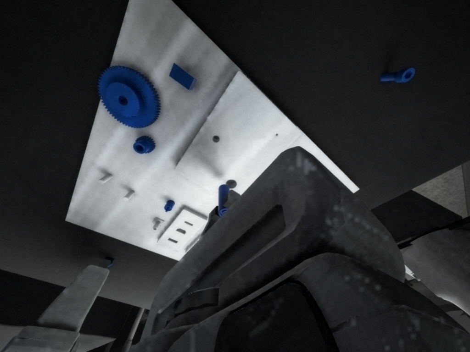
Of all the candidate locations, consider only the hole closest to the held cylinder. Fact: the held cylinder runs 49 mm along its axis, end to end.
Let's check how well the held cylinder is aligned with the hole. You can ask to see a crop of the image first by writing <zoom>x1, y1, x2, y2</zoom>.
<zoom>180, 140, 280, 240</zoom>
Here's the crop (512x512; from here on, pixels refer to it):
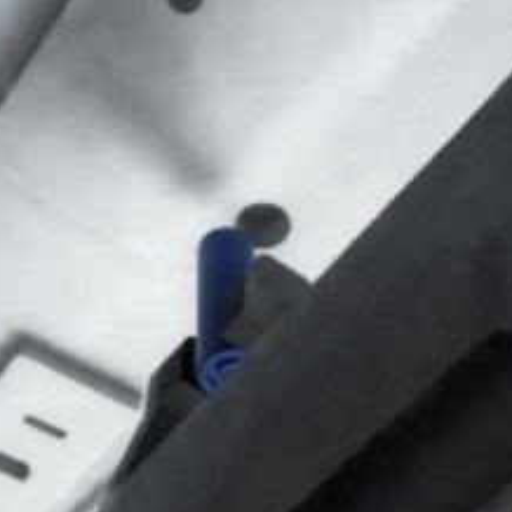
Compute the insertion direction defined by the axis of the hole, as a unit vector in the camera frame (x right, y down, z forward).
[-0.03, -0.51, 0.86]
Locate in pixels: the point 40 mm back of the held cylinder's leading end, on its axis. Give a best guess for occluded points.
(230, 346)
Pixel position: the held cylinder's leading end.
(226, 250)
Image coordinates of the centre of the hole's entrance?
(262, 226)
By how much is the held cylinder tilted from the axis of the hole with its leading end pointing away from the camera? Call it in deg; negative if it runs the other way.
1
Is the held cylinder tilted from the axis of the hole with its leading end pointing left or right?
Left
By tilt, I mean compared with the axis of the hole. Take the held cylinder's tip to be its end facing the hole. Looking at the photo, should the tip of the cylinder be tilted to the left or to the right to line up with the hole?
To the right.
